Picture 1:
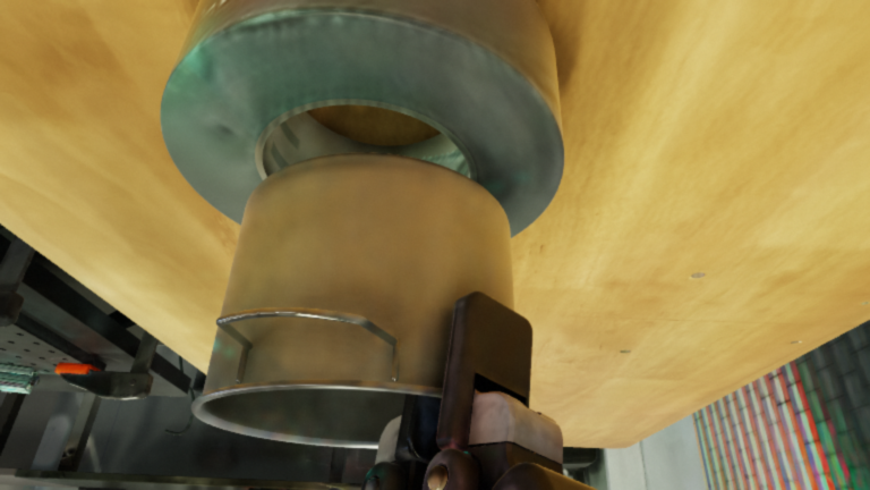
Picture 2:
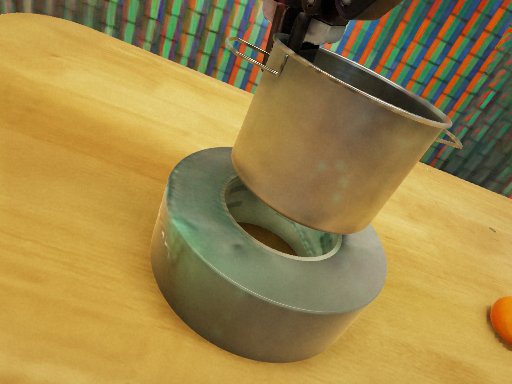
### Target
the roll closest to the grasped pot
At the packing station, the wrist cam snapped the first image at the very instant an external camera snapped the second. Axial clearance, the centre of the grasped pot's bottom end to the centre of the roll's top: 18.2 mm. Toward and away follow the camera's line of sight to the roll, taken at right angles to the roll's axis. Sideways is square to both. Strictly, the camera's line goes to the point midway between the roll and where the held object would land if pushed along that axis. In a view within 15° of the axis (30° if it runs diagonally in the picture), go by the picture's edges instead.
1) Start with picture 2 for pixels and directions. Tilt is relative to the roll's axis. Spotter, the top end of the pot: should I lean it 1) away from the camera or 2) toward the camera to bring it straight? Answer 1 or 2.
2
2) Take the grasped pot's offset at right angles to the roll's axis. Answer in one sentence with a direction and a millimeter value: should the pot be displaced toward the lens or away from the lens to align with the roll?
It should be displaced 7 mm toward the lens.
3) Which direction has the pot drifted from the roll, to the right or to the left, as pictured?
It has drifted to the right.
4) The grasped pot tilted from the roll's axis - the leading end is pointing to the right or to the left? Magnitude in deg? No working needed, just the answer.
1° left
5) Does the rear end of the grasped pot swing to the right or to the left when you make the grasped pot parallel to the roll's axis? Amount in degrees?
1° left
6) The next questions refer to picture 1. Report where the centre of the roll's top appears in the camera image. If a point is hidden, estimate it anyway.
(367, 178)
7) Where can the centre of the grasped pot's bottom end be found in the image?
(380, 226)
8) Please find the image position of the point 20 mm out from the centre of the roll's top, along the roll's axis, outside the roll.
(361, 224)
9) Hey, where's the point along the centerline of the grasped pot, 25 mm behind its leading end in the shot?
(375, 291)
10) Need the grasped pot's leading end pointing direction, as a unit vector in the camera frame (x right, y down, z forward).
[0.02, -0.88, 0.47]
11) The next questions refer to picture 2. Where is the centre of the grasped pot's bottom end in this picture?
(300, 183)
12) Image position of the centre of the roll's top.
(282, 210)
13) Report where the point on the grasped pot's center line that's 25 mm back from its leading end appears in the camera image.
(320, 148)
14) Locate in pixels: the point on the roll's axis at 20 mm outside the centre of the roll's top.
(296, 184)
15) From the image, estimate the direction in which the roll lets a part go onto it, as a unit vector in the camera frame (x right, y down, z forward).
[-0.36, 0.77, 0.53]
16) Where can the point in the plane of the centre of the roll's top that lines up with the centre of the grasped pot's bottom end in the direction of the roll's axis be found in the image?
(288, 206)
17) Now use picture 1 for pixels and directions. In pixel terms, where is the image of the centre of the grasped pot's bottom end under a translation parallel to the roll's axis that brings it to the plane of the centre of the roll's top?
(384, 184)
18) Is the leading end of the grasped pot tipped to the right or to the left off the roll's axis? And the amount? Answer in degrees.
2° left
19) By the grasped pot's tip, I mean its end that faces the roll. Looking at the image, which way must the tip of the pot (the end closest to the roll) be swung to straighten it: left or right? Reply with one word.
right
